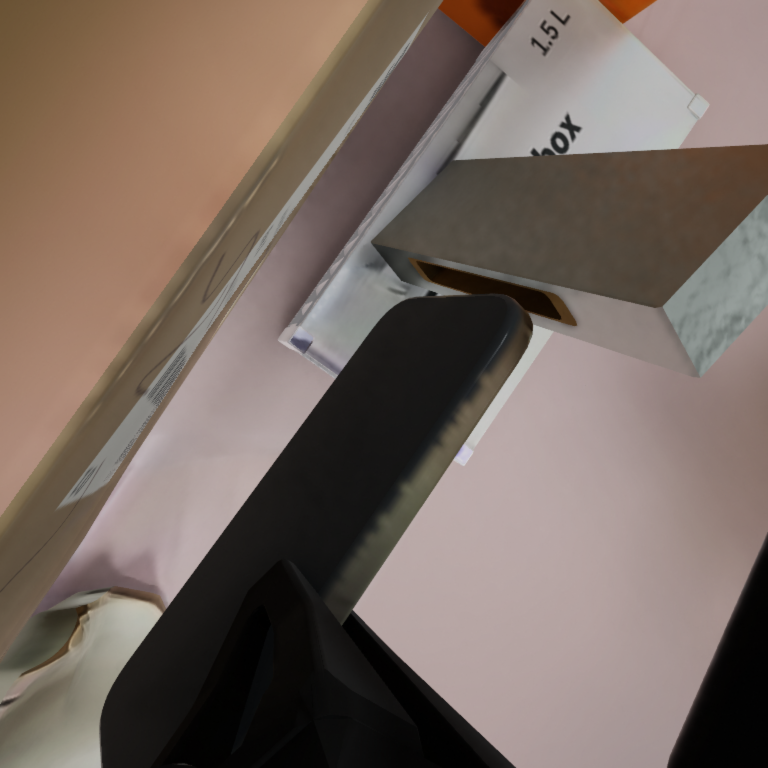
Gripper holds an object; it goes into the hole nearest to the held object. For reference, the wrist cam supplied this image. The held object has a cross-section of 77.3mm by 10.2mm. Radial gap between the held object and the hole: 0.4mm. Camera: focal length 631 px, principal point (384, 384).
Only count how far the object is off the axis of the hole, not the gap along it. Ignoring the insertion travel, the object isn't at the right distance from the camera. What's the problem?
It's too close to the camera.
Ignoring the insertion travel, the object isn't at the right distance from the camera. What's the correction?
Move it farther from the camera.
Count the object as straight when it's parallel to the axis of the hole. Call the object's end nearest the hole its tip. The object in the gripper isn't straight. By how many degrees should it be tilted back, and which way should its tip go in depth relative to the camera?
6°, tip toward the camera
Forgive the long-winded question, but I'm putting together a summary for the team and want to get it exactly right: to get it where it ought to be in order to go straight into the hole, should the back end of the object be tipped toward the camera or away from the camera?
Away
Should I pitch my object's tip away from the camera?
No.
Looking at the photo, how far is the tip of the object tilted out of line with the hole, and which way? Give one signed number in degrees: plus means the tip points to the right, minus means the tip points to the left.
-9°
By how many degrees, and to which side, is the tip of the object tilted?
9° to the left
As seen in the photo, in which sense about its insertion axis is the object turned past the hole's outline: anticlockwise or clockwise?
anticlockwise
